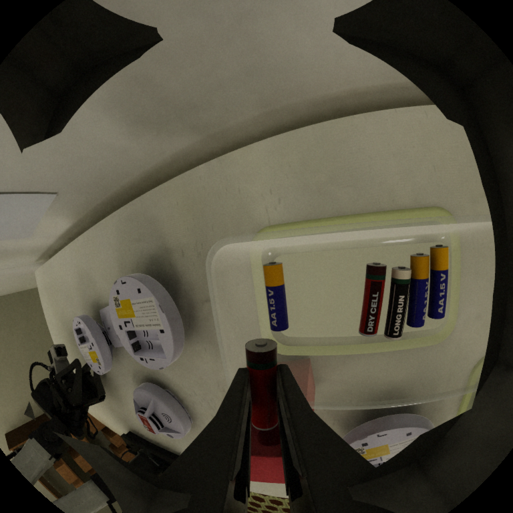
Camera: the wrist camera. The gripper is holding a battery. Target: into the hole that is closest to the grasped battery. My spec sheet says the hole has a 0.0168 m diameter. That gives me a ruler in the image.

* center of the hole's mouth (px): (272, 435)
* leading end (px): (265, 421)
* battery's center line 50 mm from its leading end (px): (261, 342)
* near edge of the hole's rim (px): (275, 445)
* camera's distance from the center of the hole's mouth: 13.2 cm
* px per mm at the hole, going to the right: 1.9
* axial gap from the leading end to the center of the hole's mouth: 9.2 mm
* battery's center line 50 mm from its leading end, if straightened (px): (239, 344)
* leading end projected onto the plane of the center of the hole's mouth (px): (268, 432)
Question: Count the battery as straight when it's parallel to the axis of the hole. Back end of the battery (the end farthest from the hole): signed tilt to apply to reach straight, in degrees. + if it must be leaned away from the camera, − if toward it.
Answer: 3°
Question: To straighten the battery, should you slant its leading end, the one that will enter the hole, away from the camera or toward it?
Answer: toward
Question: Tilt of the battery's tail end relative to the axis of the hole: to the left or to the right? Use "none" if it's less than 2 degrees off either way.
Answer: right
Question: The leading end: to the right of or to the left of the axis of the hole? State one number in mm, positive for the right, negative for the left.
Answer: -1.1
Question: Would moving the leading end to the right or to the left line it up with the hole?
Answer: right
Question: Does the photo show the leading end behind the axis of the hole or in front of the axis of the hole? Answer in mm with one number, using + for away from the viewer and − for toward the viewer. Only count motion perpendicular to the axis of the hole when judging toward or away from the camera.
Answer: +3.1
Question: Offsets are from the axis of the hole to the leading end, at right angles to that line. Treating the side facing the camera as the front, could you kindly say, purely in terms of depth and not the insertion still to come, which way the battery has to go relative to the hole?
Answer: Toward the front
